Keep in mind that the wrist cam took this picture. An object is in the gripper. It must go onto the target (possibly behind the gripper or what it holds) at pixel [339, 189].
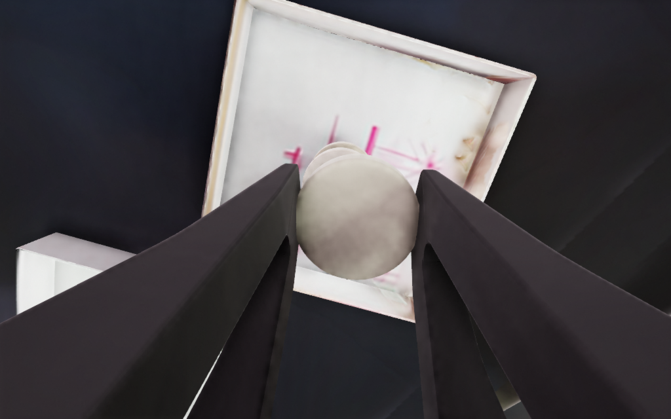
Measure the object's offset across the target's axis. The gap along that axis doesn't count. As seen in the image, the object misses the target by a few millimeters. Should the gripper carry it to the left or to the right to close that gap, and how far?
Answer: To the left, 4.9 mm
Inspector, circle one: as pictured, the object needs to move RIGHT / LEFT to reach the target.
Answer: Left
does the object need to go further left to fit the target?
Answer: yes
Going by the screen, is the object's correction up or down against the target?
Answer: The correction is down on the screen.
